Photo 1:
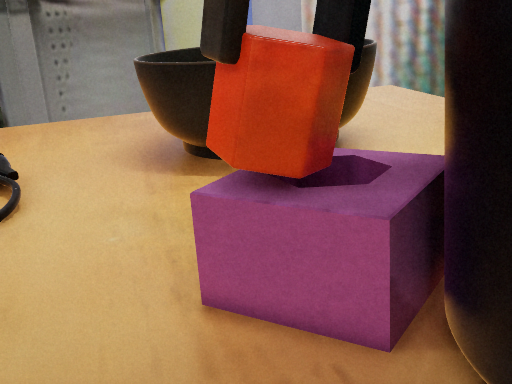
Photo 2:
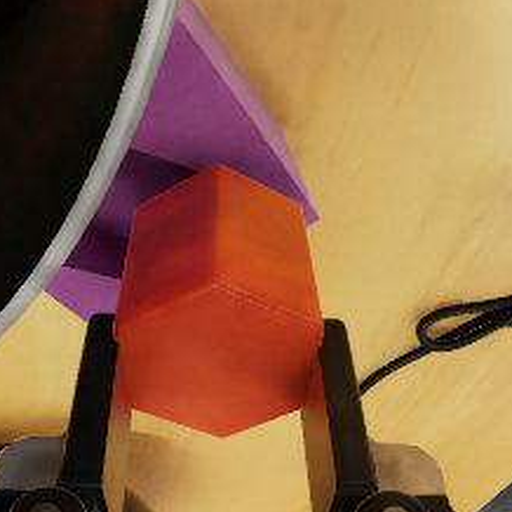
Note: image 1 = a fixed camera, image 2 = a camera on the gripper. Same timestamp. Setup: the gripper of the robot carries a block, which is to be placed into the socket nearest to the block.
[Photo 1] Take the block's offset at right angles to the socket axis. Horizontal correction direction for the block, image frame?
right
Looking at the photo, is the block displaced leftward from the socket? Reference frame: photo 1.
Yes
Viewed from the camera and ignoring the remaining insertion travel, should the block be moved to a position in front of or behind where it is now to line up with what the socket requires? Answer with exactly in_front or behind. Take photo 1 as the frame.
behind
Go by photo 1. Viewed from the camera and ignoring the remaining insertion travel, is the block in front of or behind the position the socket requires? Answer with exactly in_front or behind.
in_front
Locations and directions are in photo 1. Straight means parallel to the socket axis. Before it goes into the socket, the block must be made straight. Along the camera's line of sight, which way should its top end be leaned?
Away from the camera
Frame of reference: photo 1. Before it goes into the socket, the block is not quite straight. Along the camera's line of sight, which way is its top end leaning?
Toward the camera
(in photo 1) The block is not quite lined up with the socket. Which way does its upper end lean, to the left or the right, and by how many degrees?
To the right, 13°
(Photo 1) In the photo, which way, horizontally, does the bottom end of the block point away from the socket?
Left
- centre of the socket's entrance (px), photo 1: [328, 170]
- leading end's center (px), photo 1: [268, 156]
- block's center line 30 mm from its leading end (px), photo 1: [283, 66]
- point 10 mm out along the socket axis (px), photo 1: [327, 141]
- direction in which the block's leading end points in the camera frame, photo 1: [-0.15, 0.93, 0.35]
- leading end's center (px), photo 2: [219, 242]
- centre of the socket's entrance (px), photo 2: [124, 219]
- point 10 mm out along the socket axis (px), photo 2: [126, 249]
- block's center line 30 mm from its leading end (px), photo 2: [219, 333]
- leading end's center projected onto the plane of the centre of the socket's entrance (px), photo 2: [214, 220]
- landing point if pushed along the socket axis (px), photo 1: [269, 179]
